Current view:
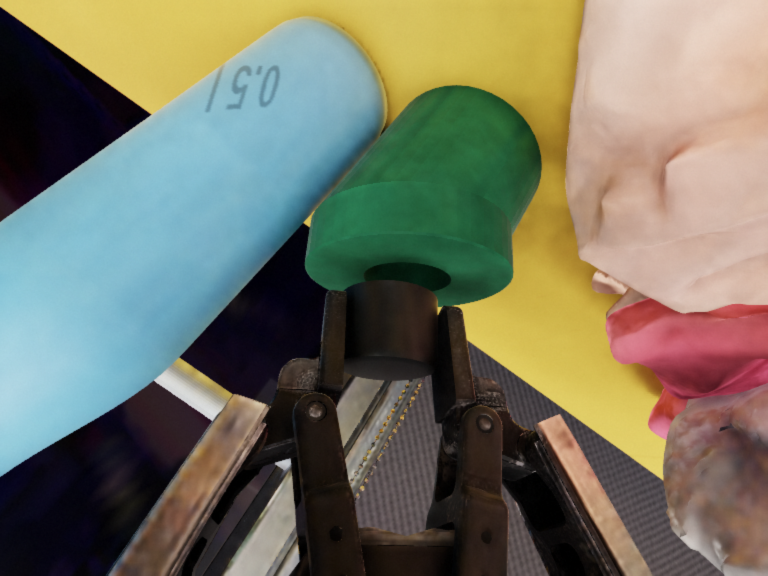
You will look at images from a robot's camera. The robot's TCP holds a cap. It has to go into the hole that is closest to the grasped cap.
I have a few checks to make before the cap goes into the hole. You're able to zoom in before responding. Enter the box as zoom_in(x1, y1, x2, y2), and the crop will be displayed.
zoom_in(280, 160, 510, 390)
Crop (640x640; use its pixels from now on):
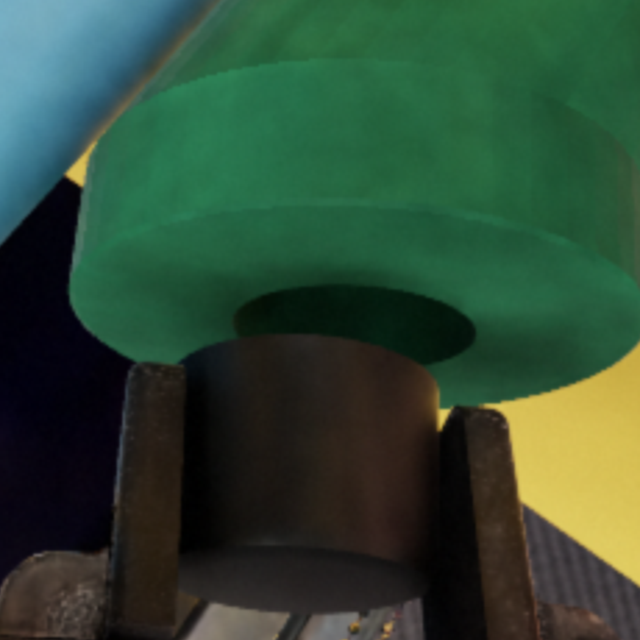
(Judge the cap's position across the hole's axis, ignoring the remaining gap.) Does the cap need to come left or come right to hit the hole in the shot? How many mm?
Right, 6.9 mm
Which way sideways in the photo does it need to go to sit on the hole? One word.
right
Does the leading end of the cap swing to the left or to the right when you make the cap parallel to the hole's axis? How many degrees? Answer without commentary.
1° right
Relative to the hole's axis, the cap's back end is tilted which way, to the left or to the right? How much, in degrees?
1° right
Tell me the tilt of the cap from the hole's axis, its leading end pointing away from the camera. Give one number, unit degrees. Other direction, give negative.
5
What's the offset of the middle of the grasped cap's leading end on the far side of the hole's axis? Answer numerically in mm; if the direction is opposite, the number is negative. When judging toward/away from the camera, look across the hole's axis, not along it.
-16.9
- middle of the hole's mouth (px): (353, 331)
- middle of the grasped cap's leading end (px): (303, 391)
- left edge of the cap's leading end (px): (169, 386)
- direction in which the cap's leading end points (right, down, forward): [0.05, -0.91, 0.41]
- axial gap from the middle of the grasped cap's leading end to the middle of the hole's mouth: 15.6 mm
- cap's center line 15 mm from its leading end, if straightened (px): (296, 497)
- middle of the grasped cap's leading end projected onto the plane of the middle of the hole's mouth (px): (310, 288)
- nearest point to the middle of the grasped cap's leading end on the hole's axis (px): (348, 426)
